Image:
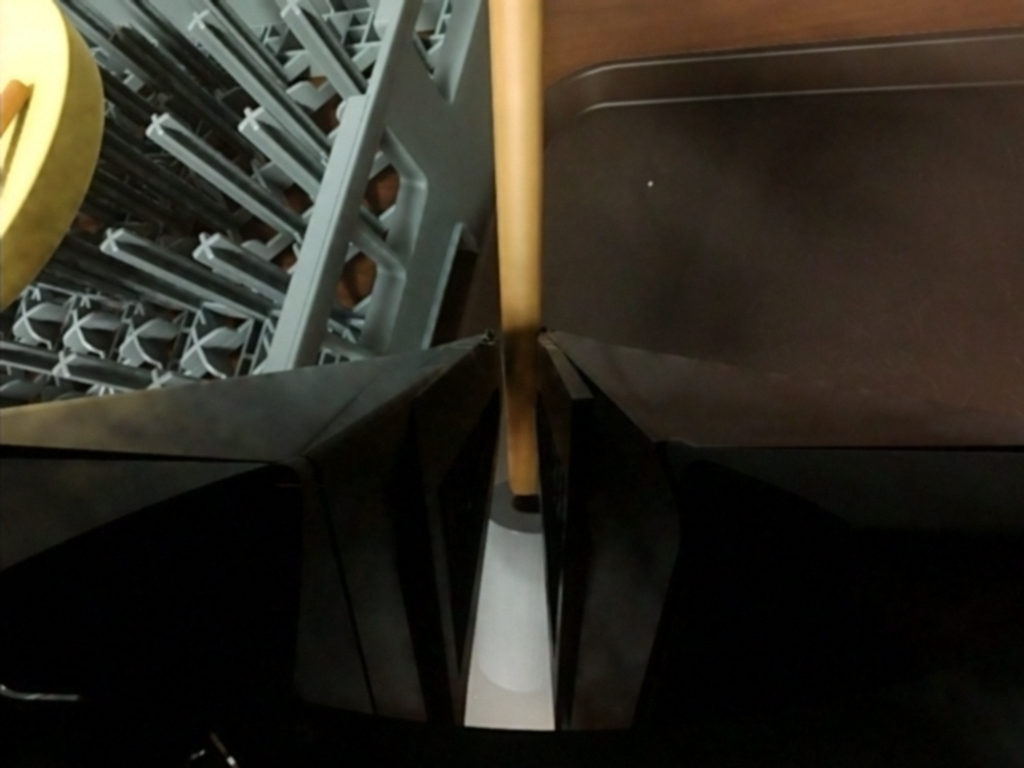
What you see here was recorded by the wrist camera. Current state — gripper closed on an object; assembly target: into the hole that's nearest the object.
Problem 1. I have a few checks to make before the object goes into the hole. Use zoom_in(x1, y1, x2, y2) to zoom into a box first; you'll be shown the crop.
zoom_in(390, 370, 610, 590)
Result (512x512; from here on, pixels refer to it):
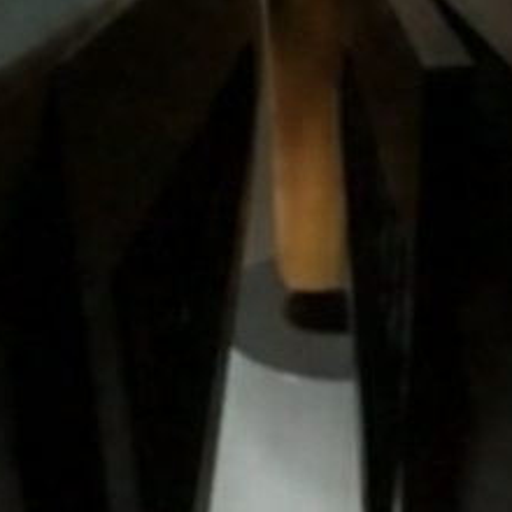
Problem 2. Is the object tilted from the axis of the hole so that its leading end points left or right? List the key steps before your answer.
Leading end at (312, 271)
20 mm back along its center line: (310, 120)
If it were straight, that would be at (322, 95)
The difference has a component of 10.1 px left
At about 10.17 px/mm, that's 10.1 / 10.17 = 1.0 mm
Its back end leans asin(1.0 / 20) = 3° that way, so its leading end points right
Answer: Right
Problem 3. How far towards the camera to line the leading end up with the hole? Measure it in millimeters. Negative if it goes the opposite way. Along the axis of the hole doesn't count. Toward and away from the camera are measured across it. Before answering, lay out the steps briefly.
Leading end at (312, 271), hole at (326, 310)
Gap along the axis ≈ 10.2 mm
Pushed straight in, it lands at (307, 354)
Its miss has a component of 45.2 px towards the camera
Scale that way ≈ 5.0 px/mm
Offset = 45.2 / 5.0 = 9.0 mm
Answer: -9.0
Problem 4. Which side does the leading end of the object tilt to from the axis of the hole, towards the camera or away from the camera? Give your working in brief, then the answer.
If it were straight, the object would be seen about 60° from end-on
It's seen about 45° from end-on
Its back end leans 60 - 45 = 15° towards the camera, so its leading end points away from the camera
Answer: Away
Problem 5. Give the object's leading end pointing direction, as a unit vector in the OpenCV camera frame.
[0.02, 0.85, 0.53]
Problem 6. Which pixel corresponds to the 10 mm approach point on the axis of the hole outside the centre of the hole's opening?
(331, 233)
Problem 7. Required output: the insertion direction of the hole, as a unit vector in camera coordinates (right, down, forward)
[-0.04, 0.95, 0.30]
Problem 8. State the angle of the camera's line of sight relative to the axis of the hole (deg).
58 deg
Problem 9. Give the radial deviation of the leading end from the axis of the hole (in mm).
9.2 mm
